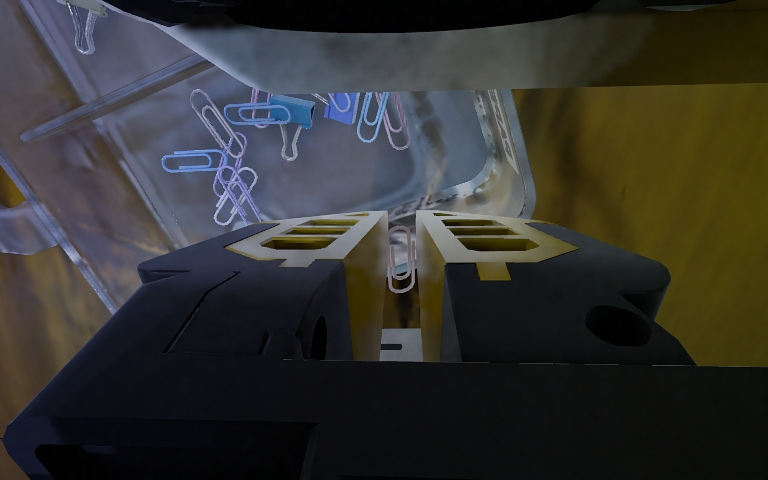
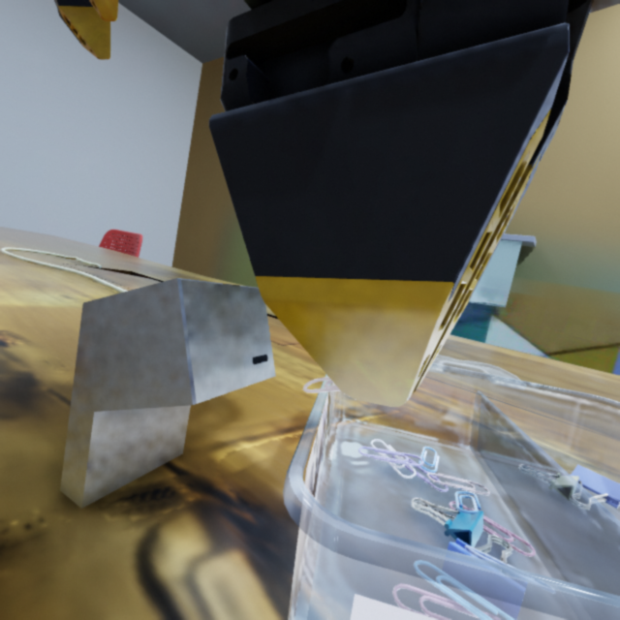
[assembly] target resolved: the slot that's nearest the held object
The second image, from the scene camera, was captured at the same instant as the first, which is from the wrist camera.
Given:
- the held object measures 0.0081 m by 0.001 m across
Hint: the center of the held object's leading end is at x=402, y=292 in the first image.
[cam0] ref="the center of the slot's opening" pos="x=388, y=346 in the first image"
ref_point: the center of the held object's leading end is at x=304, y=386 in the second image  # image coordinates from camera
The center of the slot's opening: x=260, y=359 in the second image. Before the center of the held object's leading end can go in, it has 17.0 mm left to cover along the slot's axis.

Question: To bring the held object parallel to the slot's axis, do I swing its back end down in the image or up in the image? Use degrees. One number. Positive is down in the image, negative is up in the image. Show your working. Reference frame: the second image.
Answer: Leading end at x=304, y=386
10 mm back along its center line: x=335, y=383
If it were straight, that would be at x=336, y=383
The difference has a component of 0.7 px up in the image
At about 3.75 px/mm, that's 0.7 / 3.75 = 0.2 mm
Its back end leans asin(0.2 / 10) = 1° that way, so its leading end points down in the image
Final answer: 1
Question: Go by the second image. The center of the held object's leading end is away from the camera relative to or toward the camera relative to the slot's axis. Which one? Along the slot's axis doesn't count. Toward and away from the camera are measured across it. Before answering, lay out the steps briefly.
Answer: The second image: leading end at x=304, y=386, slot at x=260, y=359
The first image: leading end at x=402, y=292, slot at x=388, y=346
Let g be the gap along the axis, d the offset away from the second image's camera, and s the offset downward in the second image
s ≈ 9.4 mm
In the second image it looks 11.4 mm out along the axis: 0.84 g + 0.54 d - 0.03 s = 11.4
In the first image it looks 8.0 mm across the axis (right is positive): -0.93 d + 0.37 s = 8.0
Solving: g = 17.0 mm, d = -4.9 mm
Final answer: toward
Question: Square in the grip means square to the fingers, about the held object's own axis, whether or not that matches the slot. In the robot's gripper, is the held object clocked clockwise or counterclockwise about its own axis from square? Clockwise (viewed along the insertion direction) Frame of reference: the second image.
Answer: counterclockwise
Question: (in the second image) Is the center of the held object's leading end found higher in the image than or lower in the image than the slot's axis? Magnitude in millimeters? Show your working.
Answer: Leading end at x=304, y=386, slot at x=260, y=359
Gap along the axis ≈ 17.0 mm
Pushed straight in, it lands at x=254, y=390
Its miss has a component of 30.3 px down in the image
Scale that way ≈ 3.23 px/mm
Offset = 30.3 / 3.23 = 9.4 mm
Final answer: lower, 9.4 mm
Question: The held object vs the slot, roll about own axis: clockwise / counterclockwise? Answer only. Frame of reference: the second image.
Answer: counterclockwise
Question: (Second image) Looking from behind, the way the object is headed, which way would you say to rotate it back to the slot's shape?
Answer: Clockwise.
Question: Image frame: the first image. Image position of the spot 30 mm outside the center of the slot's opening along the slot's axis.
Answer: x=374, y=289
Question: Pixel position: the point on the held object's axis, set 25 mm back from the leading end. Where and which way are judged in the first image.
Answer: x=400, y=235
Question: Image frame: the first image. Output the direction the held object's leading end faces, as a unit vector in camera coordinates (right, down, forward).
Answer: [0.05, 0.69, 0.72]
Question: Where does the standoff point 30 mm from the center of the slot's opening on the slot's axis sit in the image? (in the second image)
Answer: x=348, y=348
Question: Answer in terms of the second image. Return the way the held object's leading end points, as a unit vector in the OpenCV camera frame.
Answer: [-0.86, 0.19, 0.47]
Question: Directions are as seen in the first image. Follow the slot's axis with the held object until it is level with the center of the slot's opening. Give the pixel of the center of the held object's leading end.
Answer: x=407, y=323
